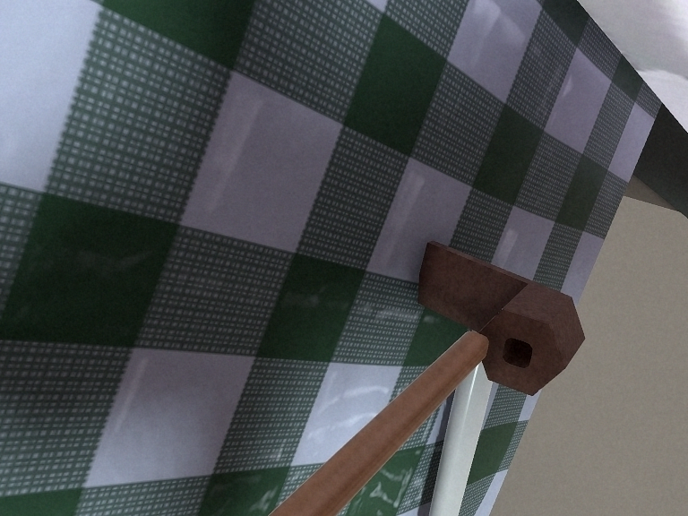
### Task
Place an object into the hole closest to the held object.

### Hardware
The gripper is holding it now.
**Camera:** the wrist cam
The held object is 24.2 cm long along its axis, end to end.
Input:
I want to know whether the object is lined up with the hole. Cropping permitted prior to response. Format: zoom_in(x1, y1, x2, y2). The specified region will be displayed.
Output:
zoom_in(420, 280, 550, 410)
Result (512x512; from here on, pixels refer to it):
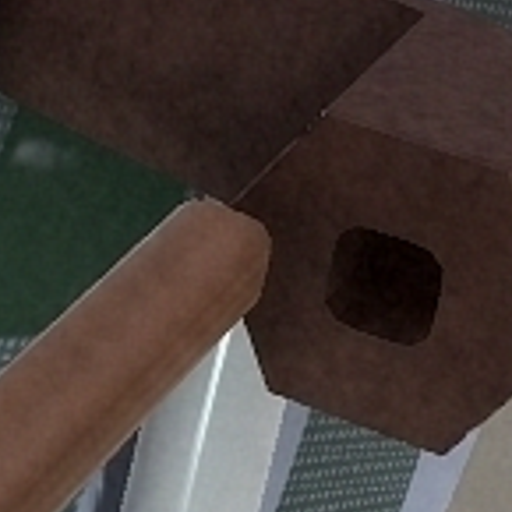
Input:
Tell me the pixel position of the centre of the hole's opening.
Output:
(383, 286)
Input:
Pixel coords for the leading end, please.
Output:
(224, 247)
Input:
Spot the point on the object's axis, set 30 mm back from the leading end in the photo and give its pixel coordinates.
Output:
(8, 462)
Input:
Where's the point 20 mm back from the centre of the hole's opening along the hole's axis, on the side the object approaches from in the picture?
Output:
(265, 423)
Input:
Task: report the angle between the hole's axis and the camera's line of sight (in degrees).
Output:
29.0°
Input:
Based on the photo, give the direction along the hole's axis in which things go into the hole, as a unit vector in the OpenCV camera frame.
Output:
[0.52, -0.26, 0.81]
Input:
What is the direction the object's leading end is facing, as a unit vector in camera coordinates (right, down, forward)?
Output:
[0.52, -0.26, 0.81]
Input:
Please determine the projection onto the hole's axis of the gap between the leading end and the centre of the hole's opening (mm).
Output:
6 mm
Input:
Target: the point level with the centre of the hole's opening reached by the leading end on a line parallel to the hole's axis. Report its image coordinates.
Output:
(258, 214)
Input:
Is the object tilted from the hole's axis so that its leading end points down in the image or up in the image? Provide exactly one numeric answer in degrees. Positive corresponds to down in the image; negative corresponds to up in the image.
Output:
-0.1
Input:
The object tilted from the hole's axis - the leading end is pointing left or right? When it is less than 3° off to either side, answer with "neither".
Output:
neither
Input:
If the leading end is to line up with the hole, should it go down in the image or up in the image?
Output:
down
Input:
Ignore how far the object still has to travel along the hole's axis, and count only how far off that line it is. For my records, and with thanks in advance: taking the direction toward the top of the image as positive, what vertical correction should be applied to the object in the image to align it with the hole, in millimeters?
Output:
-3 mm
